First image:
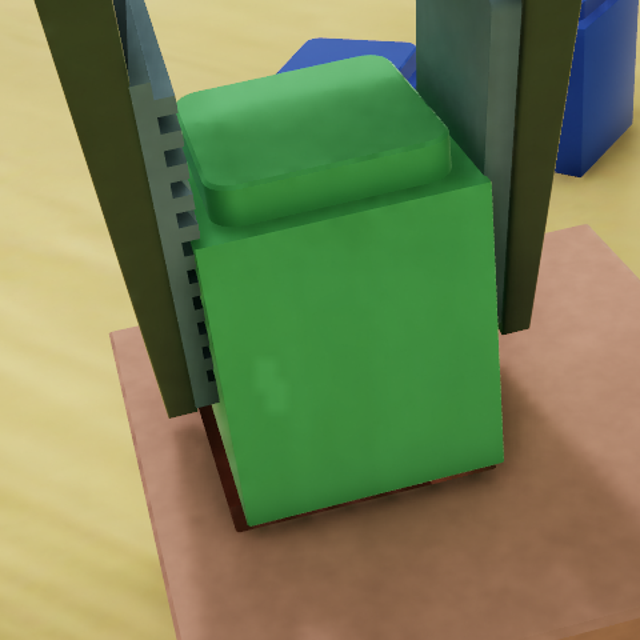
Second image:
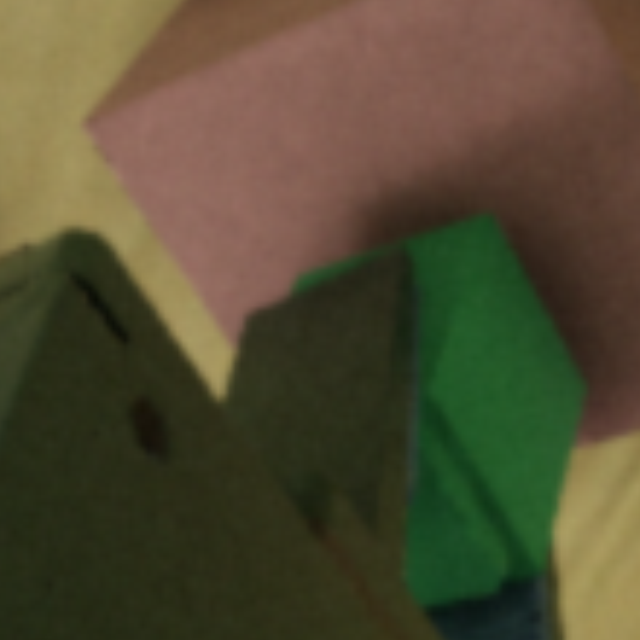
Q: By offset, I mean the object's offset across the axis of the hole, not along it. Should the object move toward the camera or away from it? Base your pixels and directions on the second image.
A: away
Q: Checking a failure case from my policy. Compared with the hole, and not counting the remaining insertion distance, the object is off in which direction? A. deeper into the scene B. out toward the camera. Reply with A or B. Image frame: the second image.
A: B
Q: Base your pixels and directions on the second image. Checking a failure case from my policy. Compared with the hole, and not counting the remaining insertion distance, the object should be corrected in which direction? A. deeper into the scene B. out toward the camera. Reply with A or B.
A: A
